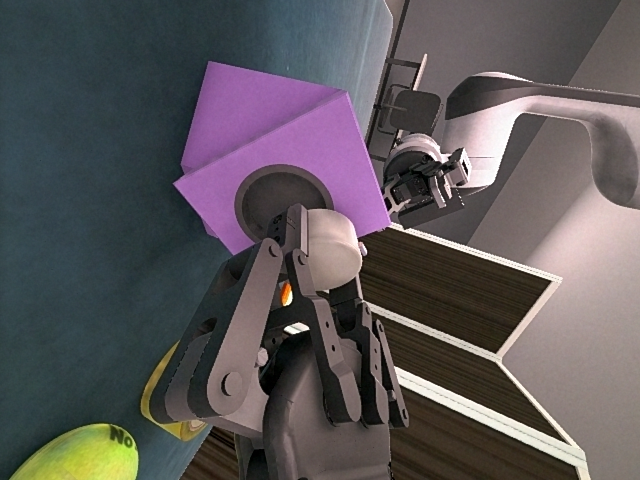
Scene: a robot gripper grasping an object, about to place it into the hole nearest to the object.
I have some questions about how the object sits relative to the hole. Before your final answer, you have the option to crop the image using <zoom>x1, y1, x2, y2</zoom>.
<zoom>220, 120, 440, 340</zoom>
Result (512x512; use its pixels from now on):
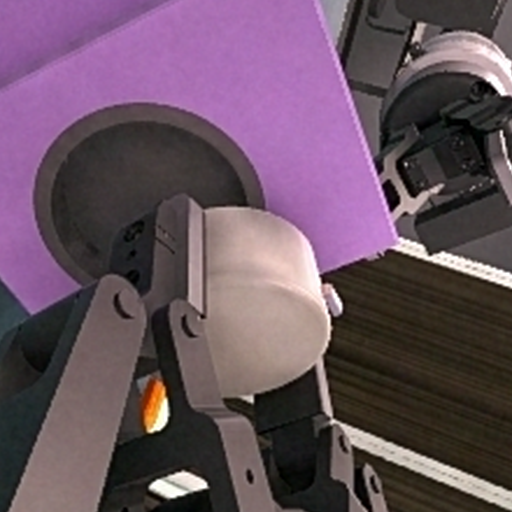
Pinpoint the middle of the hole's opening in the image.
(150, 218)
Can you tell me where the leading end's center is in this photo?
(225, 275)
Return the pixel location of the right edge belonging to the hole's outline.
(248, 229)
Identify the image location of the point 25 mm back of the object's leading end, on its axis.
(231, 342)
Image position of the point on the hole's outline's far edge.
(146, 297)
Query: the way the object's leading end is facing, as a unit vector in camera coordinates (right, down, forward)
[-0.08, -0.73, 0.68]
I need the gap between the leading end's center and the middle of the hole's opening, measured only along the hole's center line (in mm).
8 mm
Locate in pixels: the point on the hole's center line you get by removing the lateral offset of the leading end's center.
(147, 231)
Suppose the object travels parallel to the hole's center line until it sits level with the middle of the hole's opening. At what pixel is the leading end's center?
(225, 261)
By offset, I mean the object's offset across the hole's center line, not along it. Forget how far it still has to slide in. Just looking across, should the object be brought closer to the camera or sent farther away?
closer
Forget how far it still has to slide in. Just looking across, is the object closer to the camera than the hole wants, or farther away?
farther away
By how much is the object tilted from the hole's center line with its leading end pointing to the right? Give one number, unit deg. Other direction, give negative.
-5
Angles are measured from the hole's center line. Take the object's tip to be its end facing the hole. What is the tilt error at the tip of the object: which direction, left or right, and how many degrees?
Left, 5°
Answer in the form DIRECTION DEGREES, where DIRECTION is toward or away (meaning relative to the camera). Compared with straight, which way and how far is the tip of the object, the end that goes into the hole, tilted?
toward 13
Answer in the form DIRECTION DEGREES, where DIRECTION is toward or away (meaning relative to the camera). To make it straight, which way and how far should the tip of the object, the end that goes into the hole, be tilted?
away 13
